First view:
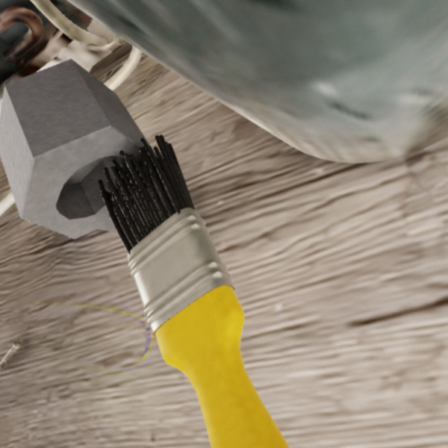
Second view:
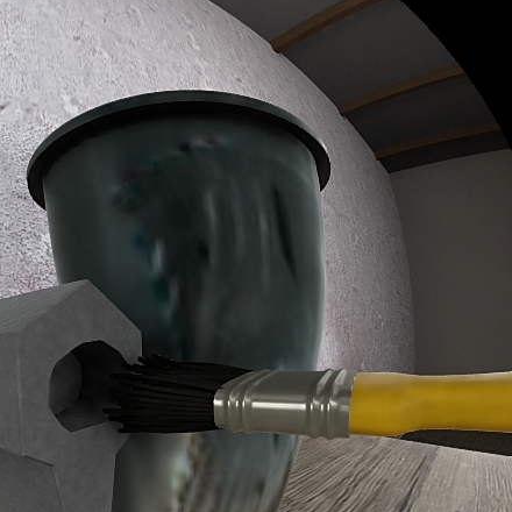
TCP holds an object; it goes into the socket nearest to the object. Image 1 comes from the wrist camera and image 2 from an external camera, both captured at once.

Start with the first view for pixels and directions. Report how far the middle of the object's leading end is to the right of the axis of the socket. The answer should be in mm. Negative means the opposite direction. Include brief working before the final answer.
Leading end at (133, 164), socket at (91, 188)
Gap along the axis ≈ 1.4 mm
Pushed straight in, it lands at (131, 161)
Its miss has a component of 48.0 px to the right
Scale that way ≈ 2.95 px/mm
Offset = 48.0 / 2.95 = 16.3 mm
Final answer: 16.3

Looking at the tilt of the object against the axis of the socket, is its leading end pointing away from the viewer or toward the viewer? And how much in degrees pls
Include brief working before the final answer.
If it were straight, the object would be seen about 47° from end-on
It's seen about 47° from end-on
Its back end leans 47 - 47 = 0°
Final answer: 0°

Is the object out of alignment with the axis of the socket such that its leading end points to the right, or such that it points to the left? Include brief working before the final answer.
Leading end at (133, 164)
50 mm back along its center line: (183, 289)
If it were straight, that would be at (201, 280)
The difference has a component of 20.6 px to the left
At about 3.68 px/mm, that's 20.6 / 3.68 = 5.6 mm
Its back end leans asin(5.6 / 50) = 6° that way, so its leading end points to the right
Final answer: Right

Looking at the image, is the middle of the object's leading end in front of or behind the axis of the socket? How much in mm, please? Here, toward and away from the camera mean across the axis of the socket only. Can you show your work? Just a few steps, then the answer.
The first view: leading end at (133, 164), socket at (91, 188)
The second view: leading end at (135, 392), socket at (93, 383)
Let g be the gap along the axis, d the offset away from the first view's camera, and s the offset to the right in the first view
s ≈ 16.2 mm
In the first view it looks -1.3 mm out along the axis: 0.73 g + 0.68 d - 0.05 s = -1.3
In the second view it looks 1.7 mm across the axis (down is positive): 0.97 d + 0.24 s = 1.7
Solving: g = 1.4 mm, d = -2.3 mm
Final answer: 2.3 mm in front

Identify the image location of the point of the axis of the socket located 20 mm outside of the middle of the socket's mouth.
(111, 230)

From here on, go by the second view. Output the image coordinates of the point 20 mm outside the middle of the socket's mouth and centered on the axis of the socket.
(165, 388)

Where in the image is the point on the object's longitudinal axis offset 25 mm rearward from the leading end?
(216, 395)

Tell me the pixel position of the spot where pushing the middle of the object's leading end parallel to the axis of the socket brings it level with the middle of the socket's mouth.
(131, 391)

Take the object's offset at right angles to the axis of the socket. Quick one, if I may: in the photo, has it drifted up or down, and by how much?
Down, 1.5 mm

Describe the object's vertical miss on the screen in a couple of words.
Too far down

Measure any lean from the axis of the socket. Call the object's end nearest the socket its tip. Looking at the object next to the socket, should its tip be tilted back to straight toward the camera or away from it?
Its tip should be tilted back toward the camera.
